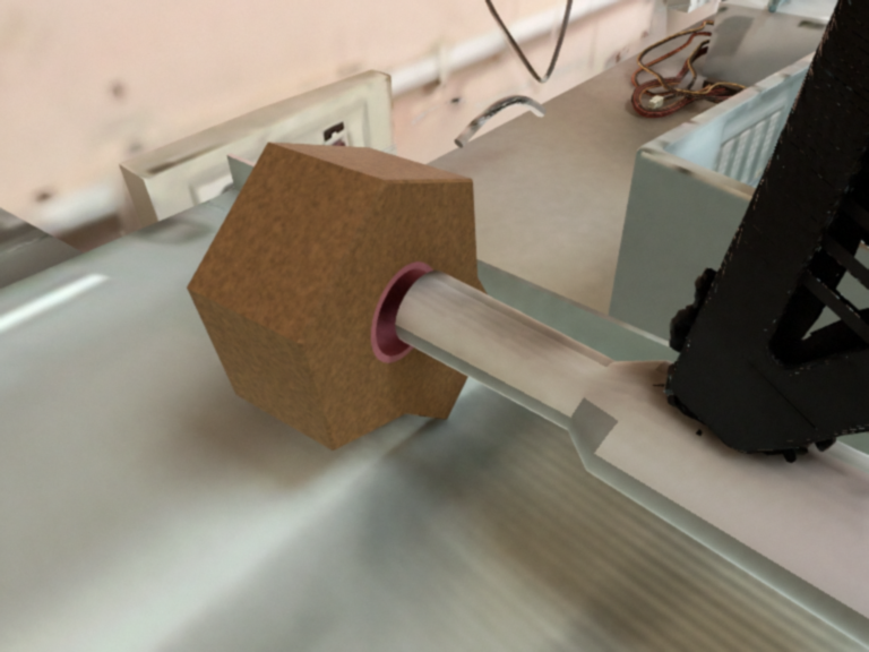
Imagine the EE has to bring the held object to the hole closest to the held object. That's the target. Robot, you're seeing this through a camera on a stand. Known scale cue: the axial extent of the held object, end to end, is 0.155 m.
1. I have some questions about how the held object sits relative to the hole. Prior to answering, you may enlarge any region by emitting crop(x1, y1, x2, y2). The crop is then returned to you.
crop(350, 150, 720, 520)
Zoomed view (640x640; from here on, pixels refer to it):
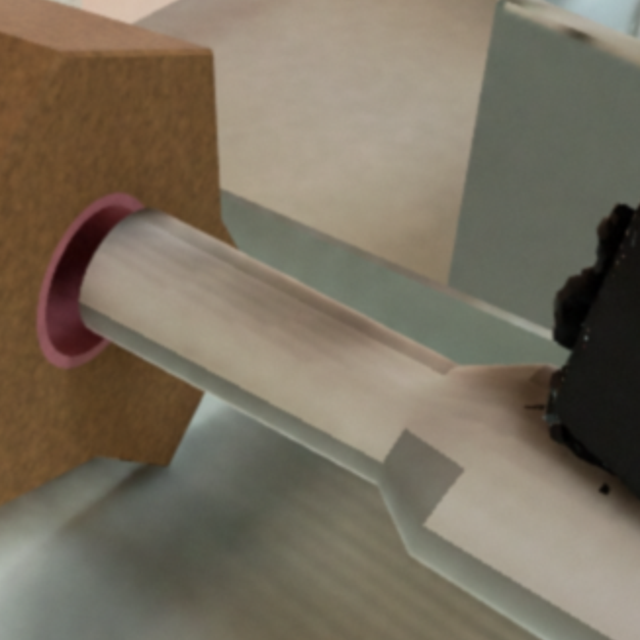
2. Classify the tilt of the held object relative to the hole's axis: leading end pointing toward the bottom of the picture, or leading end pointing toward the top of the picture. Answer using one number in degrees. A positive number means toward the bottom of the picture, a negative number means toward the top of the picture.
-5
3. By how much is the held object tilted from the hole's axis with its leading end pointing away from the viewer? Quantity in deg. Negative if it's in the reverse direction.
1
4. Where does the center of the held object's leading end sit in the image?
(125, 269)
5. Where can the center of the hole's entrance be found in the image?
(98, 280)
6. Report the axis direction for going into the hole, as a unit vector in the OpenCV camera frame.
[-0.82, -0.35, 0.45]
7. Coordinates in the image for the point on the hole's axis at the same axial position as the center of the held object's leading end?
(115, 287)
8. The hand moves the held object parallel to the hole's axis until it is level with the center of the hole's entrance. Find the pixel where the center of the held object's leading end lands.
(108, 261)
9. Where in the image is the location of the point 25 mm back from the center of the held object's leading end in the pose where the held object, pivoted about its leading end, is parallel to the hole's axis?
(314, 348)
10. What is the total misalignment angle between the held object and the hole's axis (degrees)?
5°
